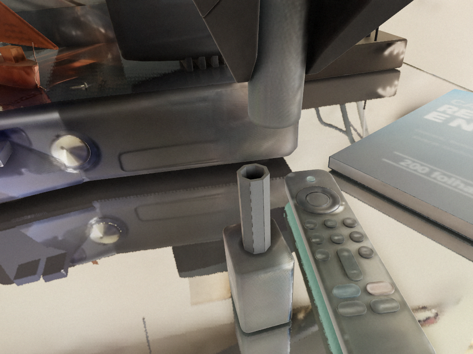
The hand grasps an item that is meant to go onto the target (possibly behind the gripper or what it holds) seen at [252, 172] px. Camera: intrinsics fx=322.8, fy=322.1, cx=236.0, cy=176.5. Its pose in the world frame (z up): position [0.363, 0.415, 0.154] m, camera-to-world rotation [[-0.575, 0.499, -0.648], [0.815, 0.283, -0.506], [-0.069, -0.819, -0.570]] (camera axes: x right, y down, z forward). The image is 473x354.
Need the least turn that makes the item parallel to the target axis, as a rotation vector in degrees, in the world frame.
[6, -5, 0]
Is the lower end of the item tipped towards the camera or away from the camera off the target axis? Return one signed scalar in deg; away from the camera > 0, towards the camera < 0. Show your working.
If it were straight, the item would be seen about 66° from end-on
It's seen about 58° from end-on
Its top leans 66 - 58 = 8° towards the camera, so its lower end points away from the camera
Answer: 8
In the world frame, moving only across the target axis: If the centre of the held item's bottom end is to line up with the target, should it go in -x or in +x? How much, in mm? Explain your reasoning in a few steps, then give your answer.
Move right ≈ -8.1 mm, along [-0.53, 0.85, 0.00]
Move away from the camera ≈ 5.5 mm, along [-0.85, -0.53, 0.00]
x: -8.1 × -0.53 + 5.5 × -0.85 = -0.4 mm
Answer: 0.4 mm -x
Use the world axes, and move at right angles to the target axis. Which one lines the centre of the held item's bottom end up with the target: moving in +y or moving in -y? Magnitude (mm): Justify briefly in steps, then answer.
Move right ≈ -8.1 mm, along [-0.53, 0.85, 0.00]
Move away from the camera ≈ 5.5 mm, along [-0.85, -0.53, 0.00]
y: -8.1 × 0.85 + 5.5 × -0.53 = -9.8 mm
Answer: 9.8 mm -y
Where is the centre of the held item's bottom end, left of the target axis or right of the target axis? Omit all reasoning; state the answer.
right
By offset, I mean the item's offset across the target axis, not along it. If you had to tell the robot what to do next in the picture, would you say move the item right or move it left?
I'd say move it left.
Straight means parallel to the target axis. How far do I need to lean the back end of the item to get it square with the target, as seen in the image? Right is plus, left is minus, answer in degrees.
-2°
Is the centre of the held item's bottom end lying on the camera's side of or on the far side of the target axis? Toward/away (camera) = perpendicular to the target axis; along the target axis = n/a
camera's side
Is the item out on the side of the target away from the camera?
No
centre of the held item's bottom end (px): (274, 114)
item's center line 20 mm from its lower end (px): (277, 53)
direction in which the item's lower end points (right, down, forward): [0.04, 0.74, 0.67]
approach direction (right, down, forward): [0.07, 0.82, 0.57]
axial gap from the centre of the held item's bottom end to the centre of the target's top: 26.4 mm
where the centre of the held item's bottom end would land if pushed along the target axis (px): (274, 179)
